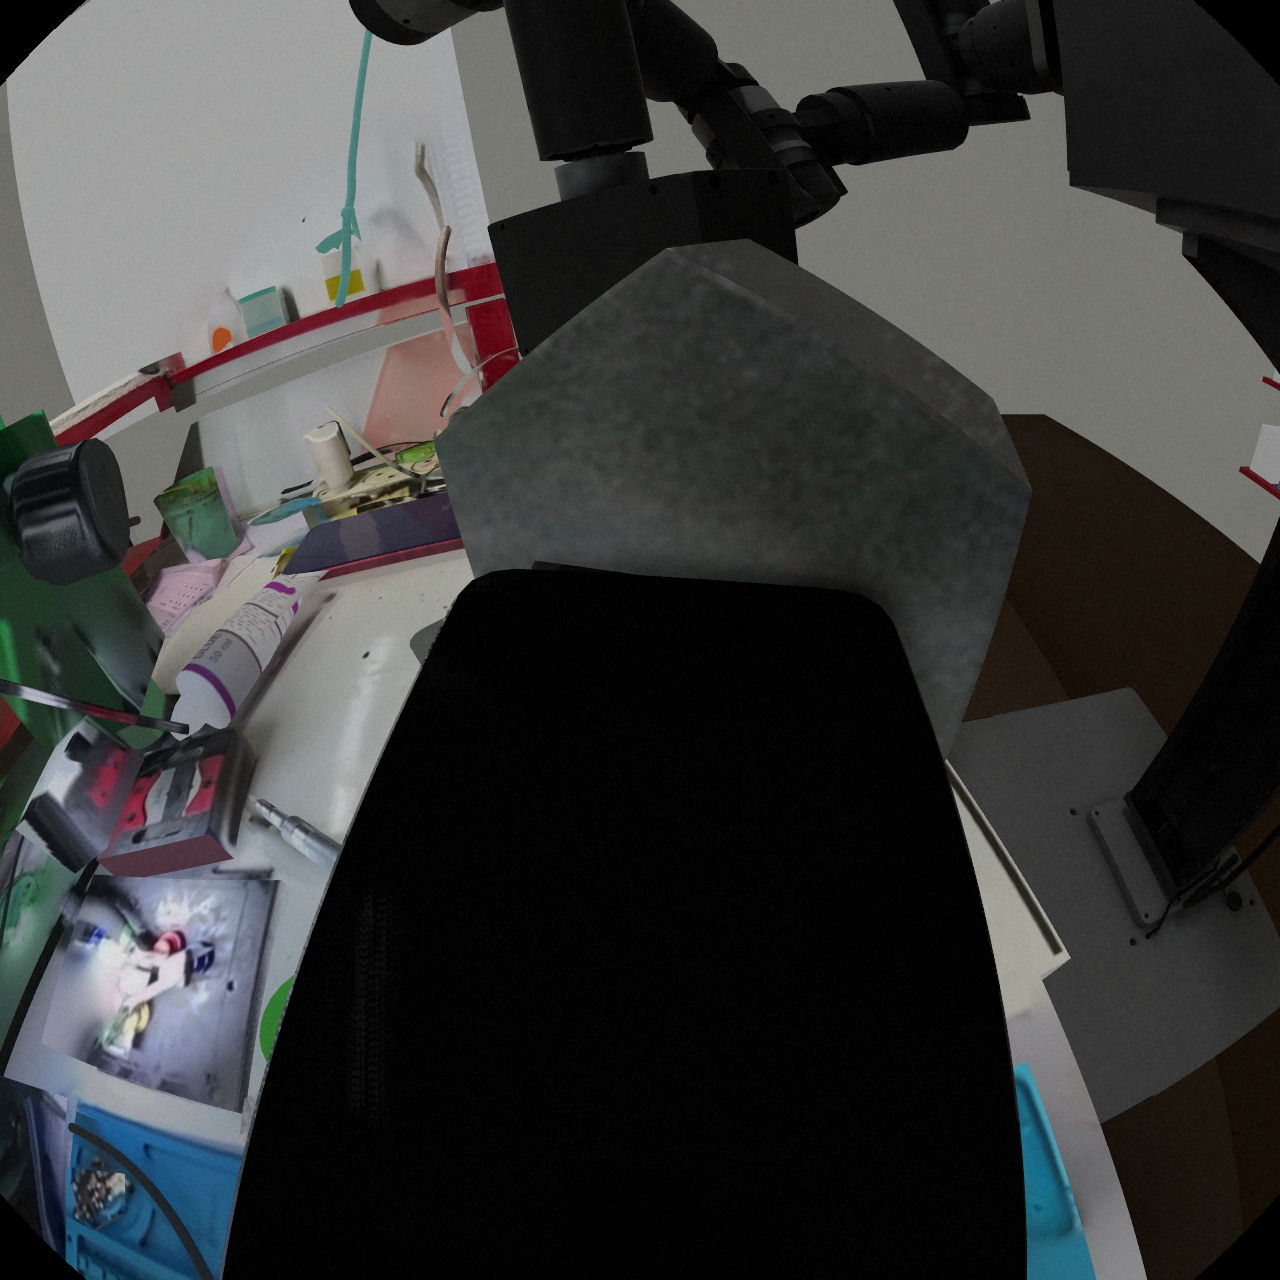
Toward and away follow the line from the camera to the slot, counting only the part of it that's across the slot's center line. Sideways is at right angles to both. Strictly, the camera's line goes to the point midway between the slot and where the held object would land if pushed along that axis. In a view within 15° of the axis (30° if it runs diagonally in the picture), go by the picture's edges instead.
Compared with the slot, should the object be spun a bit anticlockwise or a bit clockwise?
anticlockwise

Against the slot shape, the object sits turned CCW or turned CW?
CW

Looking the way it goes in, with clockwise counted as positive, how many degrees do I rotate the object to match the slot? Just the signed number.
-7.7

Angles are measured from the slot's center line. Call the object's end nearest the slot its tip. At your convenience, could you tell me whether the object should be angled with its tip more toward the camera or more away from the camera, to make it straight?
Toward

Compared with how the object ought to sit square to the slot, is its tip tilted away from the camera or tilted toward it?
Away from the camera

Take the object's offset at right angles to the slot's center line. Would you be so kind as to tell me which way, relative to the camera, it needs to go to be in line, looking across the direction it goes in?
Away from the camera

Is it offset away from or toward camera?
Toward

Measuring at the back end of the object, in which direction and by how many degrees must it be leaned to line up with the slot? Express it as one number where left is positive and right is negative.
+17.1°

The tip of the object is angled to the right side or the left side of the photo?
It is angled to the left side.
